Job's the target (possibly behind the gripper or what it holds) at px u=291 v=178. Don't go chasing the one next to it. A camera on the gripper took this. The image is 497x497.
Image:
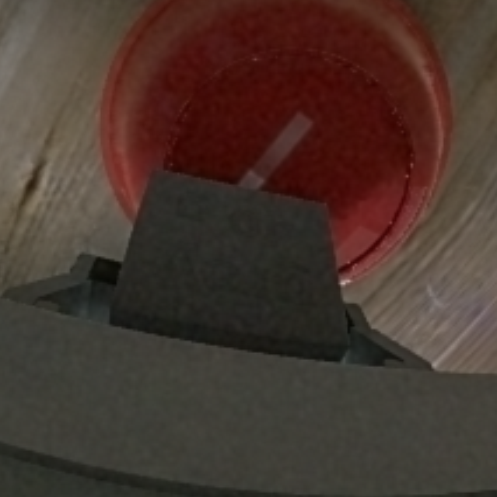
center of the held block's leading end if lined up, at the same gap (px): [299, 203]
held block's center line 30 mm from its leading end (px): [216, 322]
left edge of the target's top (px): [193, 187]

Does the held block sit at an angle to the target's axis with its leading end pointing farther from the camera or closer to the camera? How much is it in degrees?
closer, 14.3 degrees

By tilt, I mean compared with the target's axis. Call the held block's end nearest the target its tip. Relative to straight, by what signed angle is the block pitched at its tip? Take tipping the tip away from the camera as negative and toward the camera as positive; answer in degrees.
+14.3°
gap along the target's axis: 23.0 mm

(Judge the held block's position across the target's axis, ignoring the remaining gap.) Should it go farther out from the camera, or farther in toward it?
Farther in toward the camera, 14.1 mm.

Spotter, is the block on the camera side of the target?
No
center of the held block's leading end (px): [222, 250]
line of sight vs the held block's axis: 42.9 degrees
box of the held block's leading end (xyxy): [132, 166, 327, 315]

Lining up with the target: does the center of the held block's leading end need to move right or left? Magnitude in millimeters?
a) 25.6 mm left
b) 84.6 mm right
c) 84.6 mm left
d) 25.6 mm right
d

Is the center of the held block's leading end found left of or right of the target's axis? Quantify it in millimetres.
left, 25.6 mm
